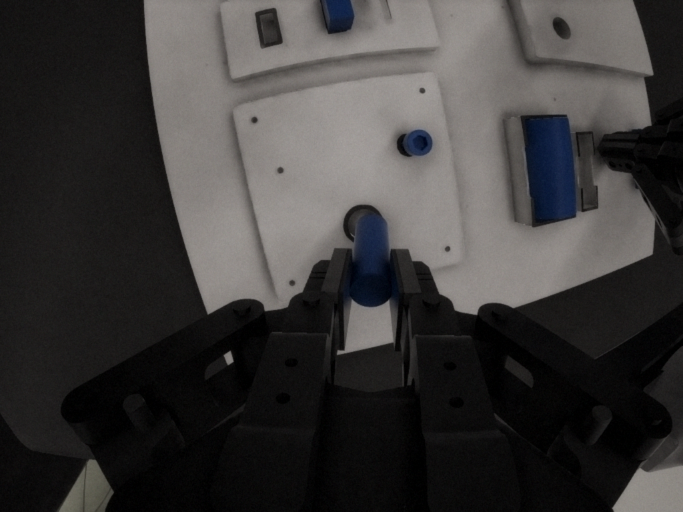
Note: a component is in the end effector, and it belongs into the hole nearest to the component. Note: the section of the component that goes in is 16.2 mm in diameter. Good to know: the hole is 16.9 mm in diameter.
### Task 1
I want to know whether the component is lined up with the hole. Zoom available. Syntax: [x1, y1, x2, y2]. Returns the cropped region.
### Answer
[320, 200, 440, 320]
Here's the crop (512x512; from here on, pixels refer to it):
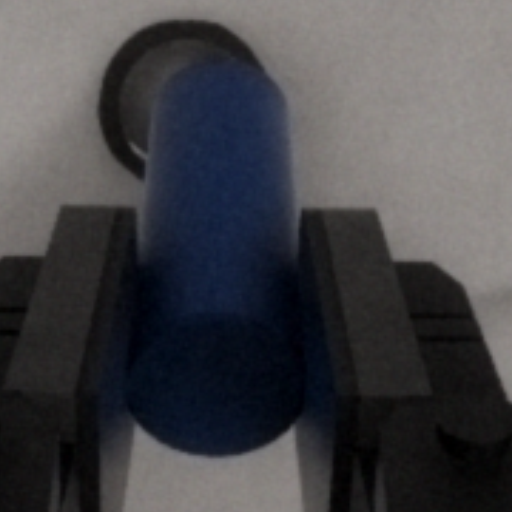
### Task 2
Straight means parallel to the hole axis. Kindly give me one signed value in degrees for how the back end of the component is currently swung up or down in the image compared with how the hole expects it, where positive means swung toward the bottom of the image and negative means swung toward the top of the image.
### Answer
+17°
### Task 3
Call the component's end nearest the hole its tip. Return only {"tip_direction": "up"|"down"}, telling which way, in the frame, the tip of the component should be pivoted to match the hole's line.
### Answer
{"tip_direction": "down"}
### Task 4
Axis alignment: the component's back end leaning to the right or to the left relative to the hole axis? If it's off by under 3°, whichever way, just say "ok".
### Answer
Left
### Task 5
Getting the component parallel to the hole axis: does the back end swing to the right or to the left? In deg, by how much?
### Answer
10° right
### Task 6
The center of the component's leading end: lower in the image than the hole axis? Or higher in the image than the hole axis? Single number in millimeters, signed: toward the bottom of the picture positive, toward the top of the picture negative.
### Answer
-0.6
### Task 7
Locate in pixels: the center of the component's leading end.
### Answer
(220, 119)
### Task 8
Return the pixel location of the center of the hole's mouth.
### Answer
(186, 106)
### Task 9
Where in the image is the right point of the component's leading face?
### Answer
(289, 124)
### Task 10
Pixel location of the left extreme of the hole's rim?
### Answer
(117, 107)
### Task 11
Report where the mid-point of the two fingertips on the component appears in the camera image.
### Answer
(217, 336)
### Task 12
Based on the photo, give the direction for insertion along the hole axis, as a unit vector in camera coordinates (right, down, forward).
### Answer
[-0.08, -0.26, 0.96]
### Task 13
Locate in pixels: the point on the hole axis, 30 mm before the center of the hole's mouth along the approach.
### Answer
(229, 155)
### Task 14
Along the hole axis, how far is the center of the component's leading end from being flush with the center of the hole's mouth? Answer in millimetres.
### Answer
Unclear when looking along the axis: probably 0 to 15 mm. A look from the side would help.
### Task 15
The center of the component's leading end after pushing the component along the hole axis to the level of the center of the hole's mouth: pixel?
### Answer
(203, 102)
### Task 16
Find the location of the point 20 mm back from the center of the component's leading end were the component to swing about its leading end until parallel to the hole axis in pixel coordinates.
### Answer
(254, 154)
